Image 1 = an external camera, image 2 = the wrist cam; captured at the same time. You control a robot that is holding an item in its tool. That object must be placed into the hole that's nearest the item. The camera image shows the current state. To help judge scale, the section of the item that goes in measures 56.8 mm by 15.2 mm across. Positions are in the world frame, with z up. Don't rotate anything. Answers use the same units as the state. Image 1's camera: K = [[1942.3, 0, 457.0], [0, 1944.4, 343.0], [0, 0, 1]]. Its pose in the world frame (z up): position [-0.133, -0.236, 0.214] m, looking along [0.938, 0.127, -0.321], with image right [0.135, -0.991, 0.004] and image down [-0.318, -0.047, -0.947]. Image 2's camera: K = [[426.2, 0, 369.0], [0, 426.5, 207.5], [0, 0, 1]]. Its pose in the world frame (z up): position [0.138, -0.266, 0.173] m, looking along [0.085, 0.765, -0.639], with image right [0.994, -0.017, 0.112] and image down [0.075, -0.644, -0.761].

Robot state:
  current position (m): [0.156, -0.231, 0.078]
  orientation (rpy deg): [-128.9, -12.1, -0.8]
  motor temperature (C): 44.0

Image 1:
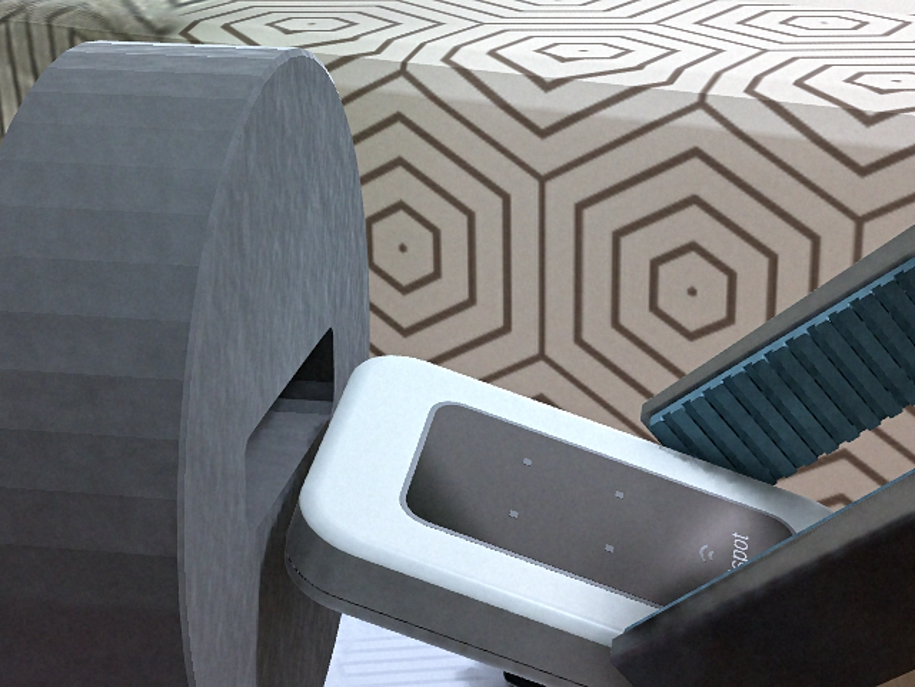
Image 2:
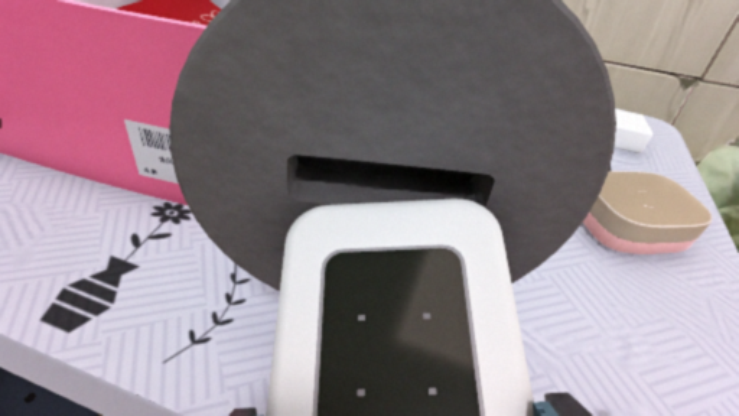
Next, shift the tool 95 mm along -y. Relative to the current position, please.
[0.000, -0.095, 0.000]
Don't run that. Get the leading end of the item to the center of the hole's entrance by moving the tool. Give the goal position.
[0.155, -0.227, 0.084]
